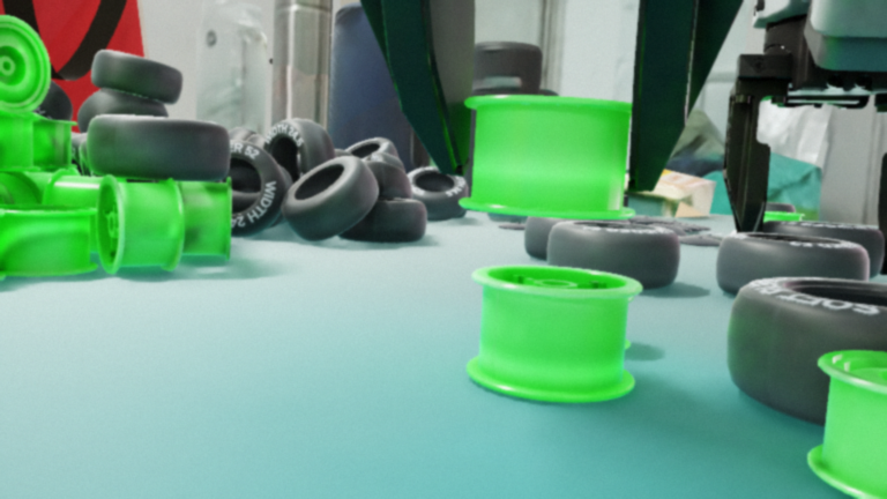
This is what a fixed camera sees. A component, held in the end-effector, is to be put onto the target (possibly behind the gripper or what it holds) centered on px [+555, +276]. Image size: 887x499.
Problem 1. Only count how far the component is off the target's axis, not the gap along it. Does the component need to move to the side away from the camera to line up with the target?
Yes

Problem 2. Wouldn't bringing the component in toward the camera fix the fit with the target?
No

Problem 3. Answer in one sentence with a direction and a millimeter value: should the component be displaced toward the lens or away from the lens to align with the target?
It should be displaced 3.7 mm away from the lens.

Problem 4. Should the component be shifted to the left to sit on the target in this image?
No

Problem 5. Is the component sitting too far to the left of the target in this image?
Yes
